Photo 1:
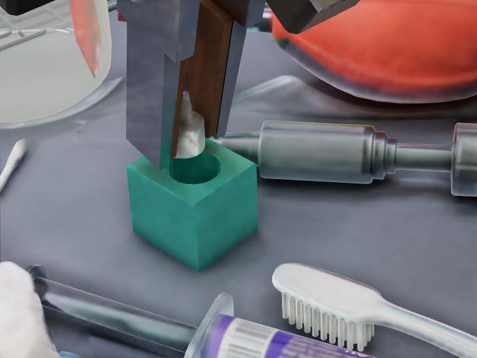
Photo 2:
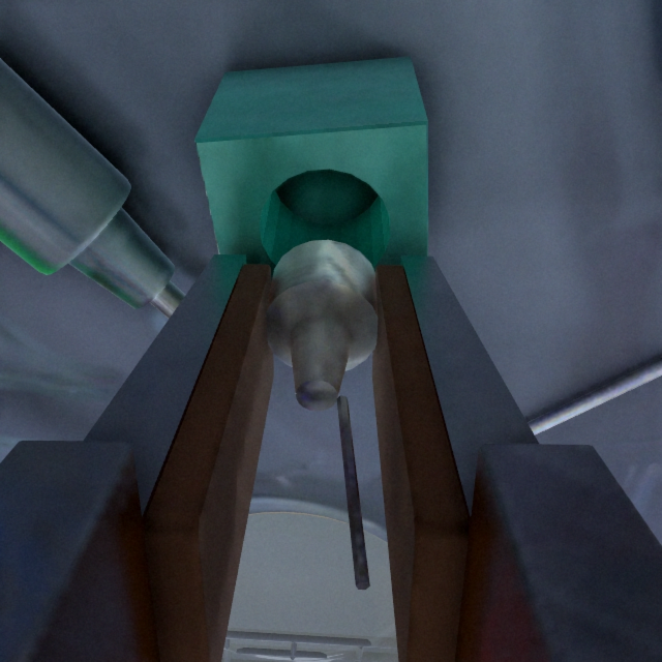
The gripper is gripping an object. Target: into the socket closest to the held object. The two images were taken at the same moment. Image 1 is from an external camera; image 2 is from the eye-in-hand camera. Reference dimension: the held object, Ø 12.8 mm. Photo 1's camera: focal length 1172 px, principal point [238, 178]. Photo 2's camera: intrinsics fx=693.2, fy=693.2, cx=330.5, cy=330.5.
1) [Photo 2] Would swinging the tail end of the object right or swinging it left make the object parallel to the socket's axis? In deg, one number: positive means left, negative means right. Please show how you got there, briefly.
Leading end at [324, 286]
30 mm back along its center line: [310, 474]
If it were straight, that would be at [316, 476]
The difference has a component of 6.0 px left
At about 11.54 px/mm, that's 6.0 / 11.54 = 0.5 mm
Its tail end leans asin(0.5 / 30) = 1° that way, so its leading end points right
So: -1

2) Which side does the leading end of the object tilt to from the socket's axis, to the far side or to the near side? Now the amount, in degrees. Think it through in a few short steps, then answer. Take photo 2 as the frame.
Leading end at [324, 286]
30 mm back along its center line: [310, 474]
If it were straight, that would be at [316, 476]
The difference has a component of 1.2 px to the near side
At about 7.8 px/mm, that's 1.2 / 7.8 = 0.2 mm
Its tail end leans asin(0.2 / 30) = 0° that way
So: 0°

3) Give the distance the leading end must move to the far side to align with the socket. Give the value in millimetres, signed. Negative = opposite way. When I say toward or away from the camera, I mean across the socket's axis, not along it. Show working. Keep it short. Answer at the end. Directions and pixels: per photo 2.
Photo 2: leading end at [324, 286], socket at [324, 230]
Photo 1: leading end at [183, 146], socket at [194, 167]
Let g be the gap along the axis, d the offset away from photo 2's camera, and s the offset to the right in photo 2
s ≈ 0.3 mm
In photo 2 it looks 6.7 mm out along the axis: 0.48 g + 0.88 d = 6.7
In photo 1 it looks 6.7 mm out along the axis: 0.8 g + 0.49 d - 0.35 s = 6.7
Solving: g = 5.8 mm, d = 4.5 mm
So: -4.5

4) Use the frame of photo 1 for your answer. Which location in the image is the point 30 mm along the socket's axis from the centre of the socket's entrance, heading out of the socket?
[189, 84]

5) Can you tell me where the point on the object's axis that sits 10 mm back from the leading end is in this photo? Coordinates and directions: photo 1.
[182, 118]

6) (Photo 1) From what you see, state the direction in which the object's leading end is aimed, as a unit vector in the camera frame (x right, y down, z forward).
[0.01, 0.80, 0.61]

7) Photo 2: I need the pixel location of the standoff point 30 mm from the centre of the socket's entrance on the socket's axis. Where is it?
[317, 392]

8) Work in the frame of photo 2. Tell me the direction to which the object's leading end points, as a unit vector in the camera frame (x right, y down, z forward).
[0.03, -0.59, 0.80]

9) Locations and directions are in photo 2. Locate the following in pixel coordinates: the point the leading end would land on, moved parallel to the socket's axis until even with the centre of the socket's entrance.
[325, 261]

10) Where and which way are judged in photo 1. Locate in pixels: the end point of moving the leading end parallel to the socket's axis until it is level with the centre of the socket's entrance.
[184, 161]

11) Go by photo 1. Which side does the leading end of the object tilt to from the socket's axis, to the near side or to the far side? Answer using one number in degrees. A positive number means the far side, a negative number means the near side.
0
